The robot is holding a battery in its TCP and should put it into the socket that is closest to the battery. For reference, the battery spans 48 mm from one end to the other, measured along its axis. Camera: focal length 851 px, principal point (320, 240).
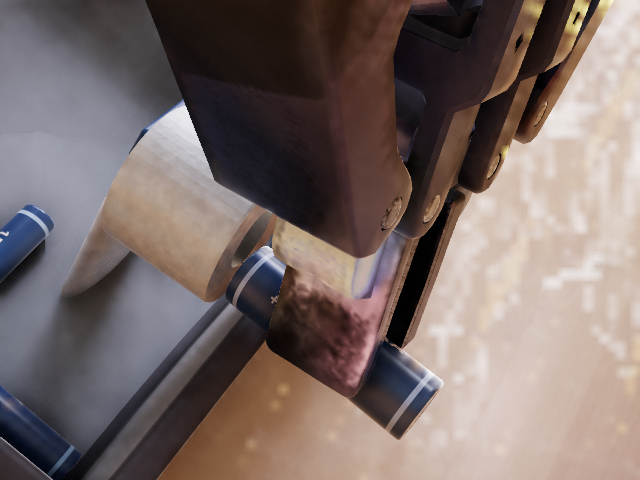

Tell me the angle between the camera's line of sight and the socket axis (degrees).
78
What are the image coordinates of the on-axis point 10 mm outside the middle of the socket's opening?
(288, 264)
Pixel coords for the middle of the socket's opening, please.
(251, 239)
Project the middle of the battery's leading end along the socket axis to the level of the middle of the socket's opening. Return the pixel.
(230, 261)
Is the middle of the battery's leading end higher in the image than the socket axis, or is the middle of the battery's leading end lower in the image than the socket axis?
lower
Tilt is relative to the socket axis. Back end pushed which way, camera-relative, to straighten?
Away from the camera.
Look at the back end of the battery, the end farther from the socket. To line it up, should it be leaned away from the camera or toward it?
Away
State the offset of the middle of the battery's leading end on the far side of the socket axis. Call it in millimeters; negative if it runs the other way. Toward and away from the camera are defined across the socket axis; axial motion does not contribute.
-5.3
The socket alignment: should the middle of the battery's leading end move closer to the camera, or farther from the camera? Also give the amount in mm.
5.3 mm farther
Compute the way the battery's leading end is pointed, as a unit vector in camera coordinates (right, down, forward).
[-0.76, -0.58, 0.29]
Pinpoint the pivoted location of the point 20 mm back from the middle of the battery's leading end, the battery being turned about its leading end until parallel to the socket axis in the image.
(320, 322)
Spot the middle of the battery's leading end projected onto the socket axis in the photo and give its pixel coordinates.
(264, 247)
